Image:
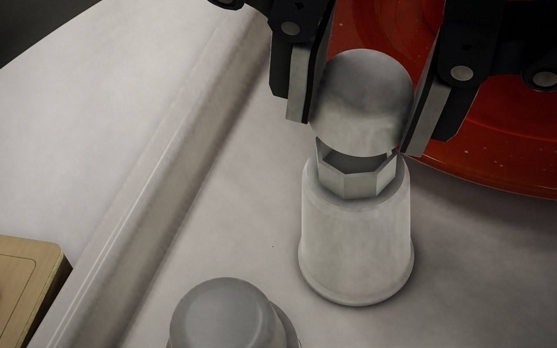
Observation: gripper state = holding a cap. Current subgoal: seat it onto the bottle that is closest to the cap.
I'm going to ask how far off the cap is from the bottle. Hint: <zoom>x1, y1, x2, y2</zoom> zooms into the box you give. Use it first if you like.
<zoom>260, 70, 420, 230</zoom>
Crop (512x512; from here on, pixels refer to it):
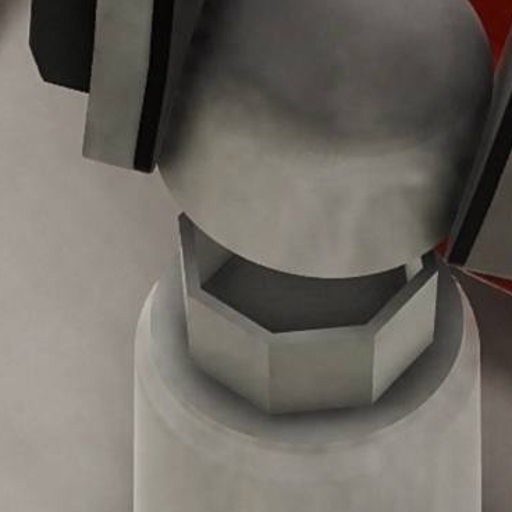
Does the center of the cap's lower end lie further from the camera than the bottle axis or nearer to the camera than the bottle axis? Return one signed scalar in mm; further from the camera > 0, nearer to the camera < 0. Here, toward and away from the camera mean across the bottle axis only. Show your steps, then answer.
Lower end at (316,138), bottle at (305,242)
Gap along the axis ≈ 9.8 mm
Pushed straight on, it lands at (316,204)
Its miss has a component of 38.1 px further from the camera
Scale that way ≈ 7.64 px/mm
Offset = 38.1 / 7.64 = 5.0 mm
Final answer: 5.0
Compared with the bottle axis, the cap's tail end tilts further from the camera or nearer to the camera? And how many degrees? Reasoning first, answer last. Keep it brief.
If it were straight, the cap would be seen about 43° from end-on
It's seen about 38° from end-on
Its tail end leans 43 - 38 = 5° nearer to the camera, so its lower end points further from the camera
Final answer: Nearer, 5°
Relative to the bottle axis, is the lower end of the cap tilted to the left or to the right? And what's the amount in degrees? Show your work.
Lower end at (316,138)
10 mm back along its center line: (333,74)
If it were straight, that would be at (316,65)
The difference has a component of 16.7 px to the right
At about 10.79 px/mm, that's 16.7 / 10.79 = 1.5 mm
Its tail end leans asin(1.5 / 10) = 9° that way, so its lower end points to the left
Final answer: Left, 9°
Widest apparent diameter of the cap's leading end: 333 px
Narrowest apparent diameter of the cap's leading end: 263 px
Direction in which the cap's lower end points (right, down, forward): [-0.06, 0.52, 0.85]
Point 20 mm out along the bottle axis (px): (305,103)
